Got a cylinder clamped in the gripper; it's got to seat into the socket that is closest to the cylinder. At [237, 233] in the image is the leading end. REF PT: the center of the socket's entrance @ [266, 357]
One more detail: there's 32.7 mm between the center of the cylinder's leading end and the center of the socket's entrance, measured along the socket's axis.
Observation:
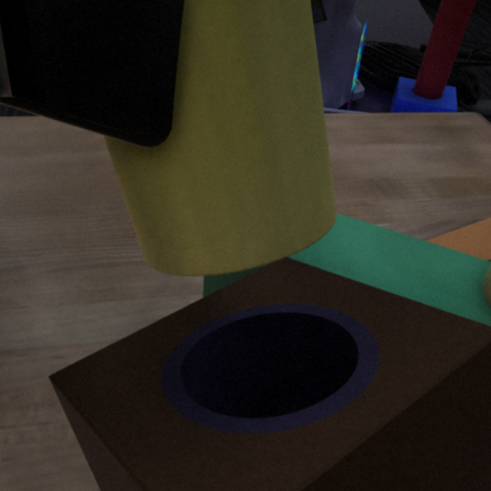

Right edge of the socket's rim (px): [355, 340]

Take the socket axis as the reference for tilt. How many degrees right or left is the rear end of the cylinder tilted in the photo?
2° left.

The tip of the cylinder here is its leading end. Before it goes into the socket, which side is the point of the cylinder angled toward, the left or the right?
It's angled toward the right.
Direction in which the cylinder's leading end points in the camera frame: [0.22, 0.85, 0.47]
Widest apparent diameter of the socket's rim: 180 px
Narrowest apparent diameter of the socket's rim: 102 px

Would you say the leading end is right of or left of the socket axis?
Left
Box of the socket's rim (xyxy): [180, 312, 358, 417]

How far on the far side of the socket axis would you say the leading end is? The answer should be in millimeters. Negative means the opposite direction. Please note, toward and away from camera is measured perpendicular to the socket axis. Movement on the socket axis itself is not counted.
-3.6

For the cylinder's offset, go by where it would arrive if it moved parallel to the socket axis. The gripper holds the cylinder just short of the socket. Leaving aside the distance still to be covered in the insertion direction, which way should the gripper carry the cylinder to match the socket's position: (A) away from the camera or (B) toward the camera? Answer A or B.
A
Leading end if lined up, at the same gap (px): [241, 225]
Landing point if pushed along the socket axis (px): [264, 367]

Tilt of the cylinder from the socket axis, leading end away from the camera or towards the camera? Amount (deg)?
2 degrees towards

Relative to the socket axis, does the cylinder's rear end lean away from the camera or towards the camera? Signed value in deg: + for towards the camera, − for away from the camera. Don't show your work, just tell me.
-2
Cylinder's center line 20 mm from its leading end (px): [213, 128]
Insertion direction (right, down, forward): [0.18, 0.85, 0.50]
